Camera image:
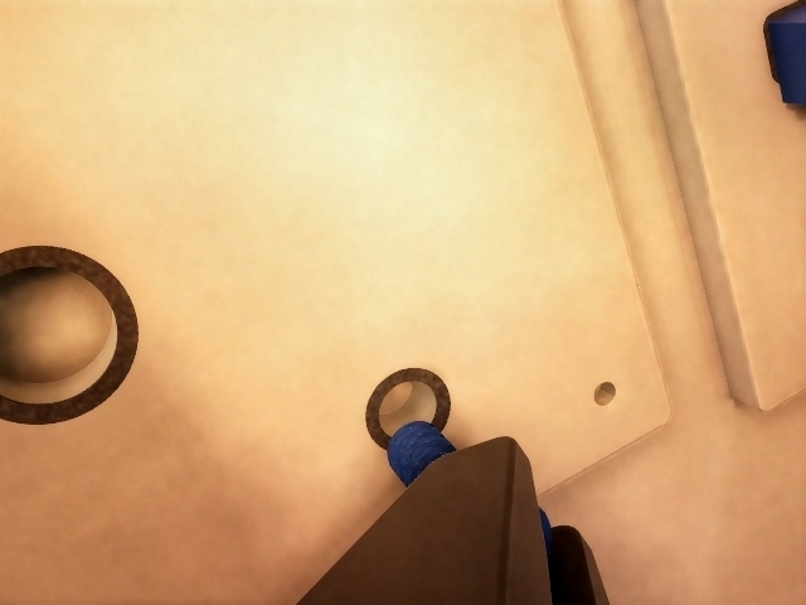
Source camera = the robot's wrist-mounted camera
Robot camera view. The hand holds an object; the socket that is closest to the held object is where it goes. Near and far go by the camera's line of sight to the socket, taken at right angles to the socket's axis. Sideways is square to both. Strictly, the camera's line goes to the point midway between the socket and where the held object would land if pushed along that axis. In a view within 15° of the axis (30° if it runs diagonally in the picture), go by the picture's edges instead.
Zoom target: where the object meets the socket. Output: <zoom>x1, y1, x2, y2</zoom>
<zoom>290, 340, 480, 530</zoom>
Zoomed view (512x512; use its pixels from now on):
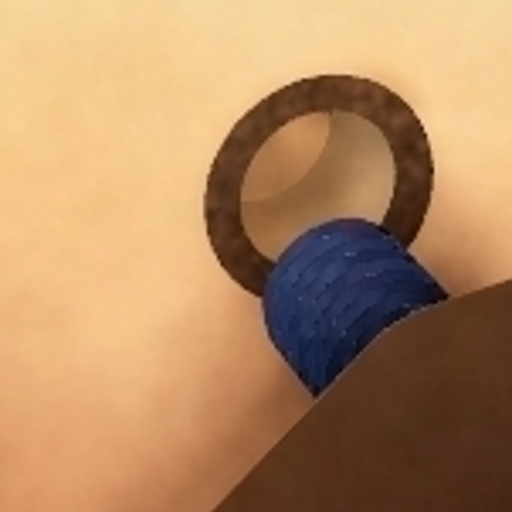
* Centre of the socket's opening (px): (321, 191)
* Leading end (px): (333, 289)
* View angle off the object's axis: 33 degrees
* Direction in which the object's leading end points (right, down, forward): [-0.35, -0.29, 0.89]
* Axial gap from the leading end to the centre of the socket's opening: 2 mm
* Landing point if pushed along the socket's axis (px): (317, 271)
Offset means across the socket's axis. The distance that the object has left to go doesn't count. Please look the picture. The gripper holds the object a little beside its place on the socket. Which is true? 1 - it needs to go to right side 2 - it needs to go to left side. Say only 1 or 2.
1
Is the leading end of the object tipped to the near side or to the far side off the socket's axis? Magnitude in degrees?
Near side, 1 degree
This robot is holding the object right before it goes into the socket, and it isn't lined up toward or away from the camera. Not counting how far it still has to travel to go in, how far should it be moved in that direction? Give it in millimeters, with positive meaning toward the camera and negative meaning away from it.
+3 mm
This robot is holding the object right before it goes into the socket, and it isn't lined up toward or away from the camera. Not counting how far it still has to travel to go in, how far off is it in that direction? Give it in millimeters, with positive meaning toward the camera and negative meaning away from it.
-3 mm
